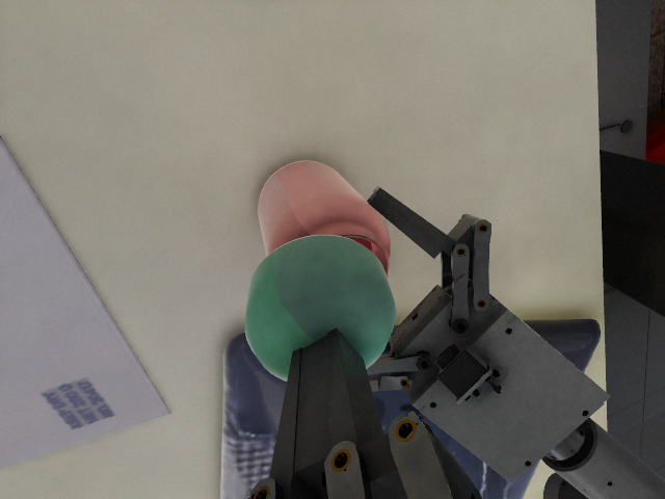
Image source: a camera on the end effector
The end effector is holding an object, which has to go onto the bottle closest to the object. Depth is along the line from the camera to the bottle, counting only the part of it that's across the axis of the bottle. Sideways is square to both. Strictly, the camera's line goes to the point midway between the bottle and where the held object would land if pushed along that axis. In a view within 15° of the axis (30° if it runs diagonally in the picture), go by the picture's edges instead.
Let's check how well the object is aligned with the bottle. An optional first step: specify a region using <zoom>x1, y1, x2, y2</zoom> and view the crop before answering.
<zoom>190, 140, 460, 410</zoom>
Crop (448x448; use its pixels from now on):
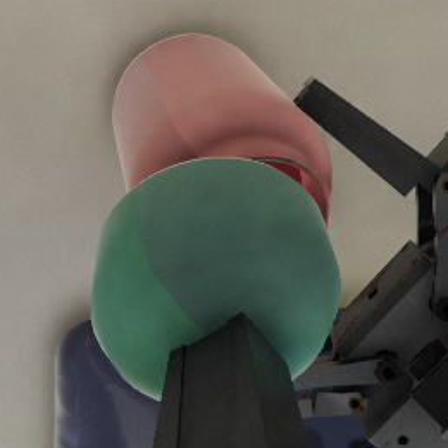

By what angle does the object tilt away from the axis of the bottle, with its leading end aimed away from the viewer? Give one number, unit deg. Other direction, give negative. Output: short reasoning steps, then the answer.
If it were straight, the object would be seen about 35° from end-on
It's seen about 38° from end-on
Its back end leans 38 - 35 = 3° away from the viewer, so its leading end points toward the viewer
Answer: -3
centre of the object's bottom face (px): [211, 253]
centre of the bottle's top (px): [253, 228]
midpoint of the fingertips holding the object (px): [230, 365]
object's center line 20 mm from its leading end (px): [216, 296]
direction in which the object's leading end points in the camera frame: [-0.11, -0.52, 0.85]
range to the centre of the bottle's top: 20.9 cm
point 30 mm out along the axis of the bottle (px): [280, 278]
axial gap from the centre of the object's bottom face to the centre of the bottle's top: 10.4 mm
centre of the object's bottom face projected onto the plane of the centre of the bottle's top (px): [205, 236]
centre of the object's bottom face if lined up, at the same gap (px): [262, 244]
